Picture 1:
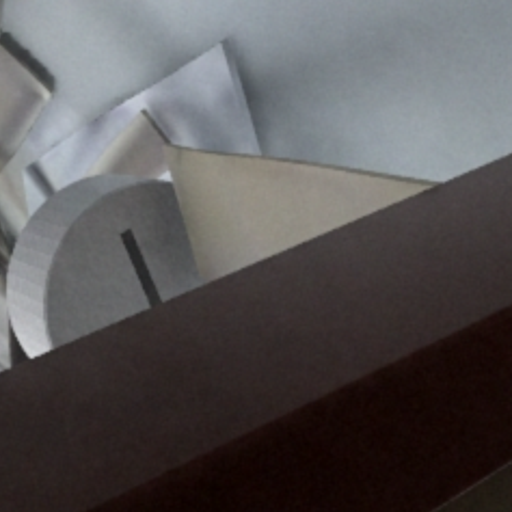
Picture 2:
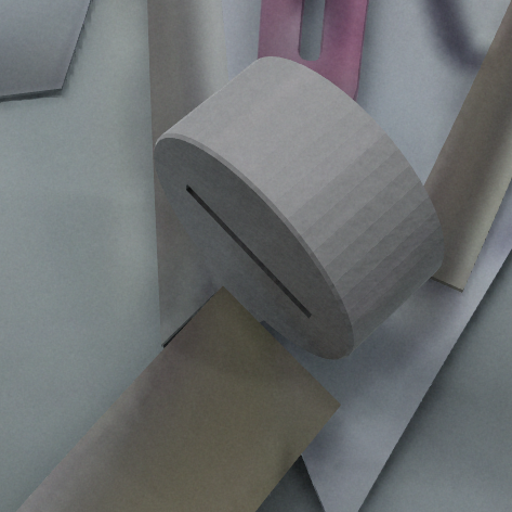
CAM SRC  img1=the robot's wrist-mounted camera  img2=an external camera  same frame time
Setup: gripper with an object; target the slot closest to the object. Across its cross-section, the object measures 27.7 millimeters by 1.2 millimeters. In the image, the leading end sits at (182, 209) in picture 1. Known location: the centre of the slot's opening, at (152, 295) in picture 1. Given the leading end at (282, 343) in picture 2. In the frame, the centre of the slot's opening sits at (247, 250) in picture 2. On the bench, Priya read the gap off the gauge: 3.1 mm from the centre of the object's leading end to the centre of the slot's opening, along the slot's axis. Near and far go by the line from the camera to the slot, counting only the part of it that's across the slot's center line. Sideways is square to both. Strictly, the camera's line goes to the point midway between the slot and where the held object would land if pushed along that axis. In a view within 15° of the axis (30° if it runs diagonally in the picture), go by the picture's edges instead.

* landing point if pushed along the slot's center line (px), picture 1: (175, 207)
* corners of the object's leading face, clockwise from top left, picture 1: (160, 144), (166, 142), (205, 273), (199, 275)
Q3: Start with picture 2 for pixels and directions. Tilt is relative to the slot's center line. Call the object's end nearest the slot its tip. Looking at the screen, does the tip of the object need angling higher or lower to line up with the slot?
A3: Lower
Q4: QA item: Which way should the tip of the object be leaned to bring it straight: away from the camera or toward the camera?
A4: The tip should be leaned 14.8° toward the camera.
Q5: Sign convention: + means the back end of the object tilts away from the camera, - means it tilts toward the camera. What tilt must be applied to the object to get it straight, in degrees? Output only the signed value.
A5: +14.8
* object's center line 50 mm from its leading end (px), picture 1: (253, 232)
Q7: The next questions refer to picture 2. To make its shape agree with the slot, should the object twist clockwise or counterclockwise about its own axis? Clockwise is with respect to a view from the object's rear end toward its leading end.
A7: counterclockwise
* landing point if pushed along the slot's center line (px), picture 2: (295, 331)
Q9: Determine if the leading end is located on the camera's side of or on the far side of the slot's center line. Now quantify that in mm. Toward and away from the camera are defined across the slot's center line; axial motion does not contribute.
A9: far side, 10.0 mm
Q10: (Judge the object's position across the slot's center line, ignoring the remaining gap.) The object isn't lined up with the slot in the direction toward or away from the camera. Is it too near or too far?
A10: Too far
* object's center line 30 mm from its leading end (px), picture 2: (170, 479)
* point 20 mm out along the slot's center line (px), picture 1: (201, 312)
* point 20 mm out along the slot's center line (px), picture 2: (153, 332)
